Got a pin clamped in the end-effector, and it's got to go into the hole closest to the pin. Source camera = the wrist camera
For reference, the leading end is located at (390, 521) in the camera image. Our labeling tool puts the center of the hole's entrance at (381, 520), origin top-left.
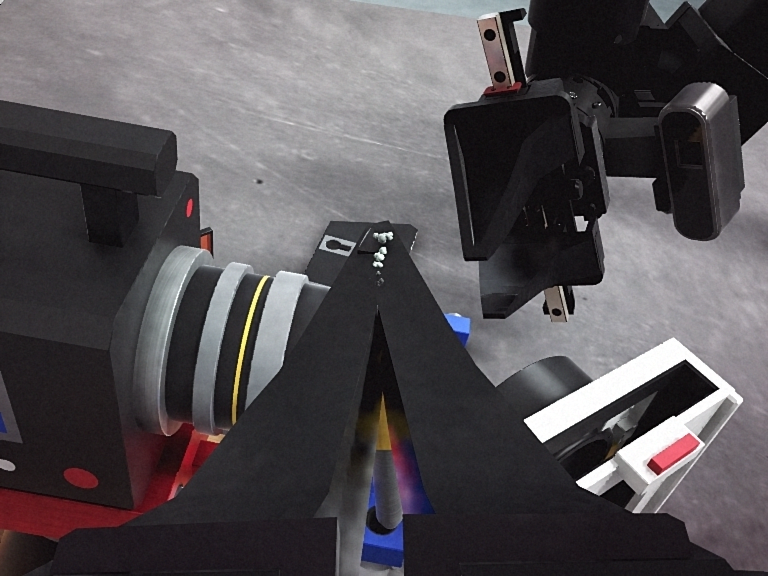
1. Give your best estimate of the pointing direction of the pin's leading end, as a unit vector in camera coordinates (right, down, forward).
[0.03, 0.65, 0.76]

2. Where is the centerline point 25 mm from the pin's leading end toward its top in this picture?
(387, 477)

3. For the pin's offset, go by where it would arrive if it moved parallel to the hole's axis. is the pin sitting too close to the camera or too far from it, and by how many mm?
too close to the camera, 7.0 mm

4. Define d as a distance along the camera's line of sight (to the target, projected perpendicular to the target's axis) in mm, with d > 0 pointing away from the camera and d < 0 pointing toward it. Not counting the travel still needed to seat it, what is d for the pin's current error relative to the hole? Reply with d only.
-7.0

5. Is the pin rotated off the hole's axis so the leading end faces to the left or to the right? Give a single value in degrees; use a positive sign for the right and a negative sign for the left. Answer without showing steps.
8

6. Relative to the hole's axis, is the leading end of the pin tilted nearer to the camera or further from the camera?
further

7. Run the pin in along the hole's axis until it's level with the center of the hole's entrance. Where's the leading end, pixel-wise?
(384, 545)

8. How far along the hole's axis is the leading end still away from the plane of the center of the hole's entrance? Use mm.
12.0 mm
